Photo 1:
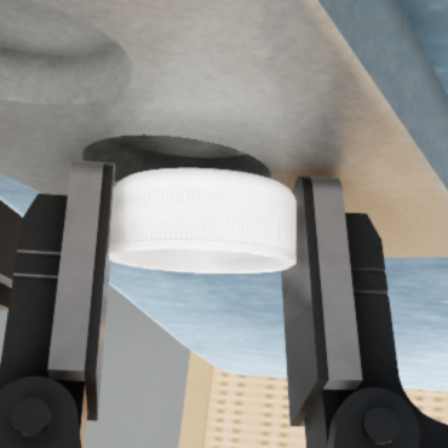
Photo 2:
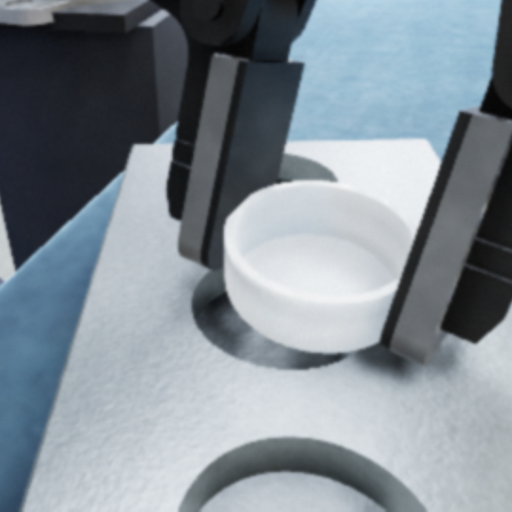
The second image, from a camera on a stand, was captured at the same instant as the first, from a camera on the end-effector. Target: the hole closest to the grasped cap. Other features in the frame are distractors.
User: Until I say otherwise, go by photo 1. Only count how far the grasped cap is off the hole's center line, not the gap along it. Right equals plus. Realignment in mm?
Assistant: -5 mm
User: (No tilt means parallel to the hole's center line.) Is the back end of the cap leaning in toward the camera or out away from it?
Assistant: away
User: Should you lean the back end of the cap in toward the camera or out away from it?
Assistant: toward
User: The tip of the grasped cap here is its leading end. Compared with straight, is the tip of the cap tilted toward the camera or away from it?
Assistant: The tip is tilted 4° toward the camera.
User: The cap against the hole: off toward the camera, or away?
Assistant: toward the camera
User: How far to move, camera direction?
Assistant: 2 mm away from the camera.
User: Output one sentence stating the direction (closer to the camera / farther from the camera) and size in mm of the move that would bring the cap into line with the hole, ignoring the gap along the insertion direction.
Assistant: Move it 2 mm farther from the camera.
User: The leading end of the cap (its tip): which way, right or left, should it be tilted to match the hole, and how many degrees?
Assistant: Right, 3°
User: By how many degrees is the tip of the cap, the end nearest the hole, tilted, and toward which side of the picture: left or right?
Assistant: 3° to the left
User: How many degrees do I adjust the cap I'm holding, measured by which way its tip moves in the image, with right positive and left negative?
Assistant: 3°
